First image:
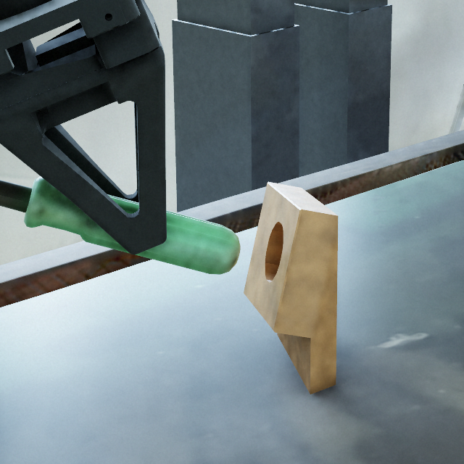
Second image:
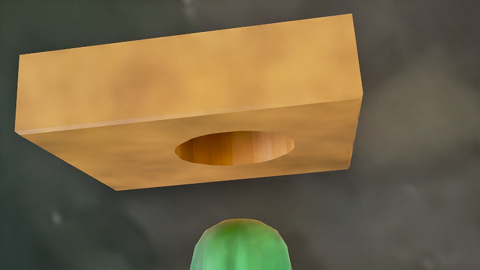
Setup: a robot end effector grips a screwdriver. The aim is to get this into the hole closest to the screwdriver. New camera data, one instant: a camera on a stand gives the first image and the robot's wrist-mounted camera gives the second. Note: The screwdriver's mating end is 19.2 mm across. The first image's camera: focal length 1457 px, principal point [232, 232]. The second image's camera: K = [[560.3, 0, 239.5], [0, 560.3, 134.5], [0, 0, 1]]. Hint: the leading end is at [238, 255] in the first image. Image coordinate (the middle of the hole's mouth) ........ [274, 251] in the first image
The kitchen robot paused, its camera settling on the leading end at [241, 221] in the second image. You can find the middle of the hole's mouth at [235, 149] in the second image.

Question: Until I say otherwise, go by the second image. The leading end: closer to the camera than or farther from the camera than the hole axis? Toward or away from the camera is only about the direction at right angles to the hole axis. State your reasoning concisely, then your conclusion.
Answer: The second image: leading end at [241, 221], hole at [235, 149]
The first image: leading end at [238, 255], hole at [274, 251]
Let g be the gap along the axis, d the offset away from the second image's camera, and s the offset to the right in the second image
s ≈ 0.3 mm
In the second image it looks 14.2 mm out along the axis: 0.96 g + 0.28 d = 14.2
In the first image it looks 3.6 mm across the axis (down is positive): 0.95 d + 0.31 s = 3.6
Solving: g = 13.7 mm, d = 3.7 mm
So: farther
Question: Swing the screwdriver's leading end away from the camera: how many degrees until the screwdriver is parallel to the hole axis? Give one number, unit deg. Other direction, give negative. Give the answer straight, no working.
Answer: -4
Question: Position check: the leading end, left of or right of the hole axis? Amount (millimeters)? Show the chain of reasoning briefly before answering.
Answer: Leading end at [241, 221], hole at [235, 149]
Gap along the axis ≈ 13.7 mm
Pushed straight in, it lands at [237, 154]
Its miss has a component of 1.7 px right
Scale that way ≈ 4.96 px/mm
Offset = 1.7 / 4.96 = 0.3 mm
So: right, 0.3 mm
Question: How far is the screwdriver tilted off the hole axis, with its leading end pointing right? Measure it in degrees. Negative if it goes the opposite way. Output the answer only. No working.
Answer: 4
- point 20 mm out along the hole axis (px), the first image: [224, 243]
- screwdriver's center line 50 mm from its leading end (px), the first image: [113, 222]
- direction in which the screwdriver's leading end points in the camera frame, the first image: [0.95, 0.25, 0.19]
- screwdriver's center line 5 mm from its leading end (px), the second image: [241, 246]
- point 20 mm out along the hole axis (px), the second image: [241, 252]
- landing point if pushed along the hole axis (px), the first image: [271, 261]
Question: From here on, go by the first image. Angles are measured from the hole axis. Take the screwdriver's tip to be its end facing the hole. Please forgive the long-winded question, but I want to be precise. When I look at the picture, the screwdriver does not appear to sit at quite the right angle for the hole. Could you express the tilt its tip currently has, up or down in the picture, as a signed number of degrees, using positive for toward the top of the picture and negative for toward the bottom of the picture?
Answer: -5°
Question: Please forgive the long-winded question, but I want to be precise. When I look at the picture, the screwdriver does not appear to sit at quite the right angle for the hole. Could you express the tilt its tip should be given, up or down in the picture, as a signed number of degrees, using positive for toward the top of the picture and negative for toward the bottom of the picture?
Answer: +5°
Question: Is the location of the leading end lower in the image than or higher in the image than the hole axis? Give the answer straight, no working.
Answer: lower
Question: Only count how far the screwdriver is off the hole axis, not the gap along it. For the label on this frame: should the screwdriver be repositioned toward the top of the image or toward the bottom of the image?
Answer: Top
